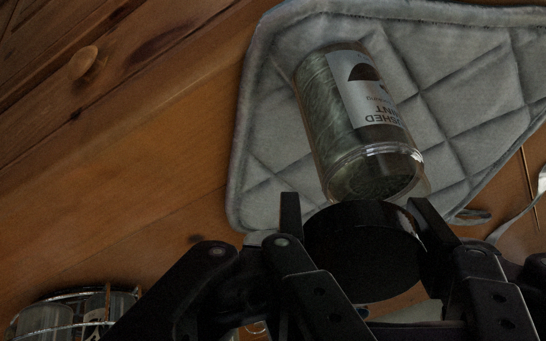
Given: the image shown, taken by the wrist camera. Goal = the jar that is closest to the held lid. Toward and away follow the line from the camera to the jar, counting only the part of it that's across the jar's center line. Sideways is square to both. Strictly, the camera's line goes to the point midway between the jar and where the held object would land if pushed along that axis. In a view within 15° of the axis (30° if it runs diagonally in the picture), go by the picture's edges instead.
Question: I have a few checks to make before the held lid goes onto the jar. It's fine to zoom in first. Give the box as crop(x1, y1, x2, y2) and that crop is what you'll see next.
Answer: crop(150, 11, 480, 341)
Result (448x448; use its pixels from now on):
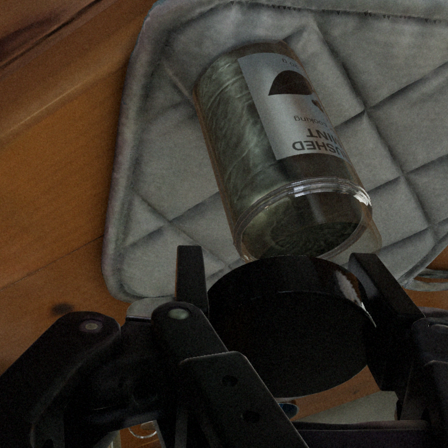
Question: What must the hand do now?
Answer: Tilt the held lid's back end 6° to the right and 13° away from the viewer, pivoting on its leading end. Shift the held lid 14 mm to the right and 9 mm away from the viewer. Then slide it straight on.
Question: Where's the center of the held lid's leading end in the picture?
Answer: (282, 313)
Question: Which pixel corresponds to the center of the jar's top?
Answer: (315, 262)
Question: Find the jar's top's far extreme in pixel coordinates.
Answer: (324, 292)
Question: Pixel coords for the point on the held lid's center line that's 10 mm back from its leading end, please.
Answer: (287, 343)
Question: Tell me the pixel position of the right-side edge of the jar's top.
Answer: (382, 240)
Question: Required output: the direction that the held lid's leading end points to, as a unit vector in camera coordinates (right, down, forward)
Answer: [0.02, -0.65, 0.76]
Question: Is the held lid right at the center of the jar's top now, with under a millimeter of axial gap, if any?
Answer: no
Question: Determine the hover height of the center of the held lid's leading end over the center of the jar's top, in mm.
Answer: 18
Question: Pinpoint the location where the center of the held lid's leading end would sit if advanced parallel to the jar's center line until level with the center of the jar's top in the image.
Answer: (265, 260)
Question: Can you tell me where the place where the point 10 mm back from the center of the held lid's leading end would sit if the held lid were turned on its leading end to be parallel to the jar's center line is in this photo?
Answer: (292, 346)
